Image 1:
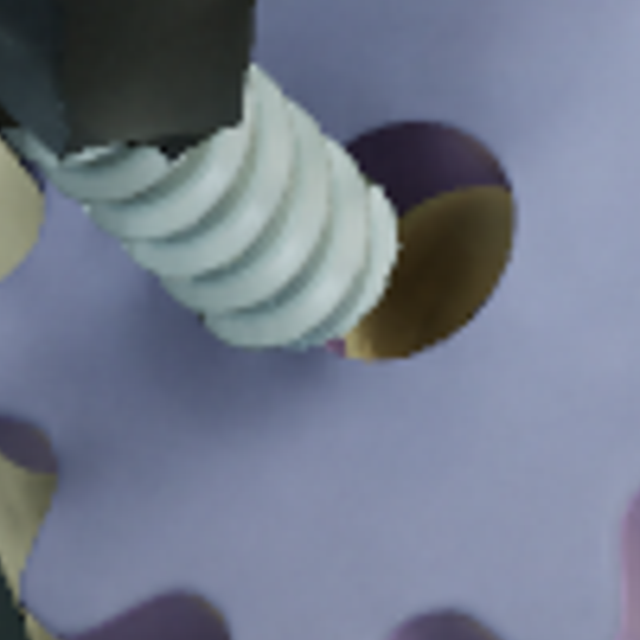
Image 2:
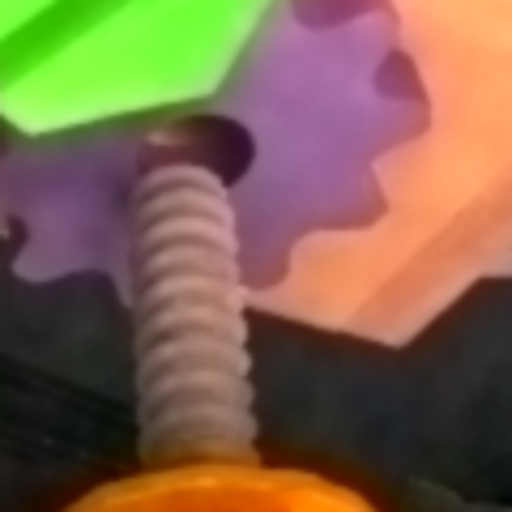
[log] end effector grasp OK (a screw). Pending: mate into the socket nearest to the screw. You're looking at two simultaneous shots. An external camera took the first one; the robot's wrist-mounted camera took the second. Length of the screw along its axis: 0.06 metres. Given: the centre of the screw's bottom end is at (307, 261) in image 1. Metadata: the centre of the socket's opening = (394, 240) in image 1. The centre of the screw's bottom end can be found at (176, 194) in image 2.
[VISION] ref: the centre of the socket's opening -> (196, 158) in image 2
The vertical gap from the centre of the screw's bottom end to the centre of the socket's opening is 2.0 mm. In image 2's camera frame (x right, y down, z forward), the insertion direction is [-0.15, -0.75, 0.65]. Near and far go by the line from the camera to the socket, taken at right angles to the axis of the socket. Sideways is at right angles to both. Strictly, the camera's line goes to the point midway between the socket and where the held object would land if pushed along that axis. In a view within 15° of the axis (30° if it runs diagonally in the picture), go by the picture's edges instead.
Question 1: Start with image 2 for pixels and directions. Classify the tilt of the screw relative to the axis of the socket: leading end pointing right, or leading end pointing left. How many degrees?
right, 6°
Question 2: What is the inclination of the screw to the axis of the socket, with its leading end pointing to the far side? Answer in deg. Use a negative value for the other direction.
3
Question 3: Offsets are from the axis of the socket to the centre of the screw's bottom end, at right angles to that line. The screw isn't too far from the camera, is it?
Yes, it is.
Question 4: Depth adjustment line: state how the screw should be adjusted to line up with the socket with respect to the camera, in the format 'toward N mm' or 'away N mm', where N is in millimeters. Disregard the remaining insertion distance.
toward 2.9 mm
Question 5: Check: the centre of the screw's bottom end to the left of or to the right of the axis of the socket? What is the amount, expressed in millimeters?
left, 3.1 mm
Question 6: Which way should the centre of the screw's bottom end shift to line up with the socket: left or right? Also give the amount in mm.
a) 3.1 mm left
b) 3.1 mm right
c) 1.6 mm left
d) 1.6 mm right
b
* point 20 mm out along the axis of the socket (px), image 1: (232, 82)
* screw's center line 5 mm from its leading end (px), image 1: (260, 216)
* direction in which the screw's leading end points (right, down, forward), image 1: [0.49, 0.49, 0.72]
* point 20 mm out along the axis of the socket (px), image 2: (230, 298)
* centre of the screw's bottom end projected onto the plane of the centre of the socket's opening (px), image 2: (173, 182)
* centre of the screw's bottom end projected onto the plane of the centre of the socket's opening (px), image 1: (322, 275)
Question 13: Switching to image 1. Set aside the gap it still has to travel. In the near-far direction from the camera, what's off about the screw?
It's too far from the camera.
